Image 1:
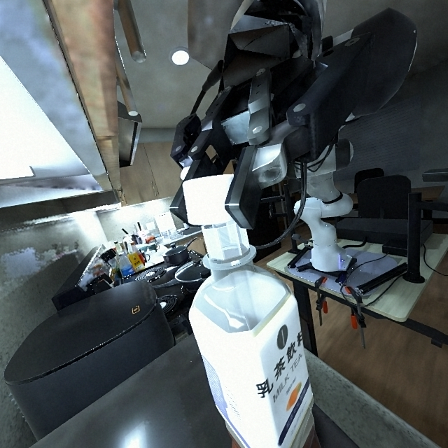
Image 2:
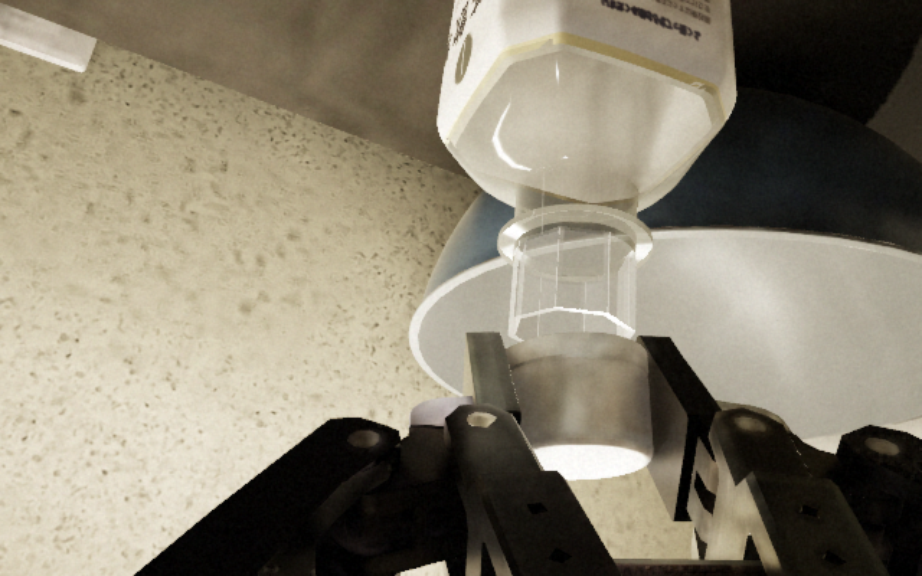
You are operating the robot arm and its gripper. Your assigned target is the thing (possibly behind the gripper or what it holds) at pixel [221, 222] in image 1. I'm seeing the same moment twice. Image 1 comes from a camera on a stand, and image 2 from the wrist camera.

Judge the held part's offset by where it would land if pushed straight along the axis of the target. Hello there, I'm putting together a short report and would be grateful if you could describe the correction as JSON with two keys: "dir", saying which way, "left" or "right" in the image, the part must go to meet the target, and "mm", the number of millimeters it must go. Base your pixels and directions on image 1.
{"dir": "right", "mm": 1.9}

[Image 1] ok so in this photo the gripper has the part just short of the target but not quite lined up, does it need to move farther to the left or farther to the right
farther to the right

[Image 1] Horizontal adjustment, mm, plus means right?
1.9 mm

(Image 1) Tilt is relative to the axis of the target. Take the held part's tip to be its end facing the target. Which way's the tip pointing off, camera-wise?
Away from the camera.

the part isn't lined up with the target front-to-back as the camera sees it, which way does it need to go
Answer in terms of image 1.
back, away from the camera

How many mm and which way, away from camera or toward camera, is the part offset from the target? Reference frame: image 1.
4.3 mm toward the camera.

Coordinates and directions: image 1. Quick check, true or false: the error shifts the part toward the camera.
True

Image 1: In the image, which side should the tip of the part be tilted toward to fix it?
Right

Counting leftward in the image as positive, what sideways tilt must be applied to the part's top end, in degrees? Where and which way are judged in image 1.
5.8°
